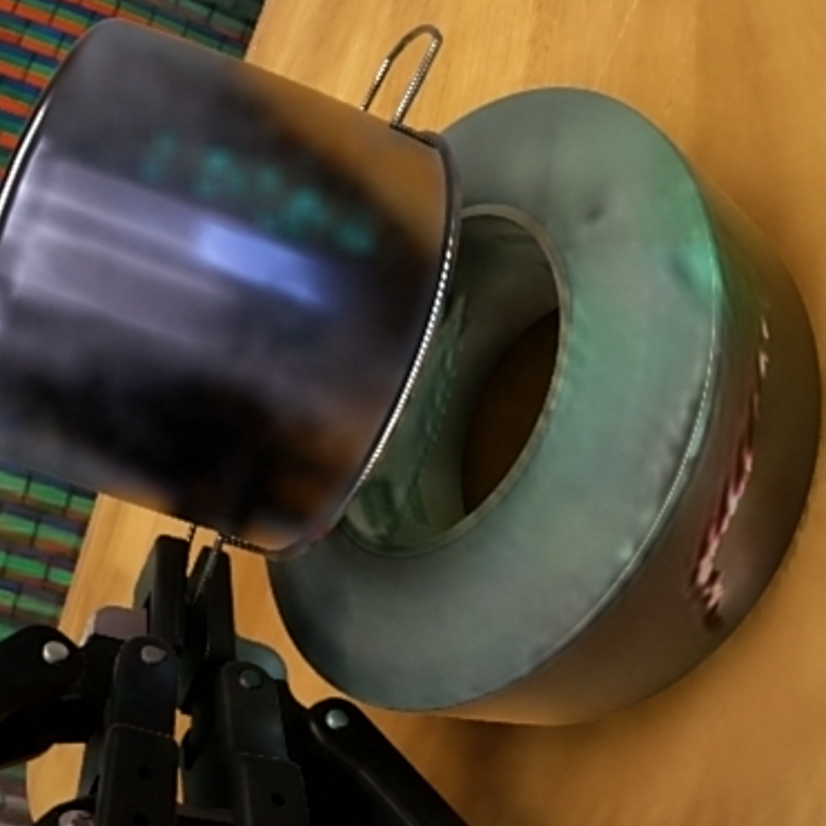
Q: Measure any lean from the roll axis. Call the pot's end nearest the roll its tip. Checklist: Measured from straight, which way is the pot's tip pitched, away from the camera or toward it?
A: The tip is pitched 12° toward the camera.
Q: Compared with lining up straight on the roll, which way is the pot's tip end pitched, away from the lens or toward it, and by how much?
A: Toward the lens, 12°
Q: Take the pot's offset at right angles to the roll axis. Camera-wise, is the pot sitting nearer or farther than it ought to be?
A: farther
